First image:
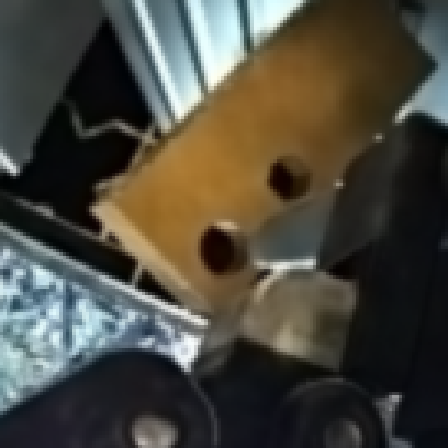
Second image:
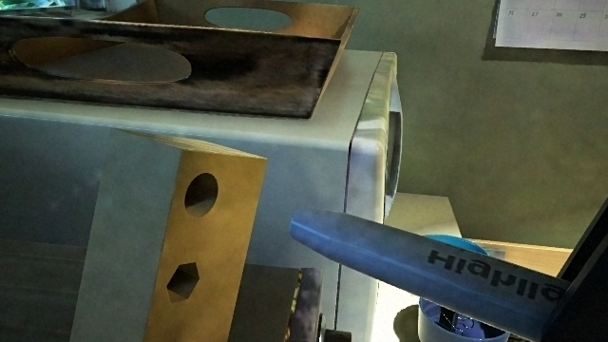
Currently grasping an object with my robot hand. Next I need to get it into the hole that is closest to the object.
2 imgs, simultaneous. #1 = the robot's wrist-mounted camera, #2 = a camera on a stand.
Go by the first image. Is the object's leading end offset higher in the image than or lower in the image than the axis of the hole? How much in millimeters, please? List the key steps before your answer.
Leading end at (266, 247), hole at (224, 249)
Gap along the axis ≈ 33.3 mm
Pushed straight in, it lands at (217, 250)
Its miss has a component of 0.8 px down in the image
Scale that way ≈ 3.89 px/mm
Offset = 0.8 / 3.89 = 0.2 mm
Answer: lower, 0.2 mm

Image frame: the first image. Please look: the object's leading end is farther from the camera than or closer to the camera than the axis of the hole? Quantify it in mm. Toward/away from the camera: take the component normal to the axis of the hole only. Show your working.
The first image: leading end at (266, 247), hole at (224, 249)
The second image: leading end at (298, 222), hole at (202, 195)
Let g be the gap along the axis, d the offset away from the first image's camera, and s the offset downward in the first image
s ≈ 0.2 mm
In the first image it looks 9.0 mm out along the axis: 0.33 g + 0.94 d = 9.0
In the second image it looks 25.8 mm out along the axis: 0.76 g - 0.3 d - 0.58 s = 25.8
Solving: g = 33.3 mm, d = -2.1 mm
Answer: closer, 2.1 mm

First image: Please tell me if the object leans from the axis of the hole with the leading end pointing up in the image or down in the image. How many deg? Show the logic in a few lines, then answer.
Leading end at (266, 247)
20 mm back along its center line: (301, 237)
If it were straight, that would be at (304, 243)
The difference has a component of 6.0 px up in the image
At about 5.08 px/mm, that's 6.0 / 5.08 = 1.2 mm
Its rear end leans asin(1.2 / 20) = 3° that way, so its leading end points down in the image
Answer: down, 3 degrees
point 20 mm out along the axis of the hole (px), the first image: (252, 247)
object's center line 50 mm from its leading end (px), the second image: (494, 291)
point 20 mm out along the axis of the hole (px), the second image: (254, 214)
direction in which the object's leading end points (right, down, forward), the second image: [-0.86, -0.26, 0.45]
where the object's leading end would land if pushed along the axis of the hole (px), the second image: (205, 190)
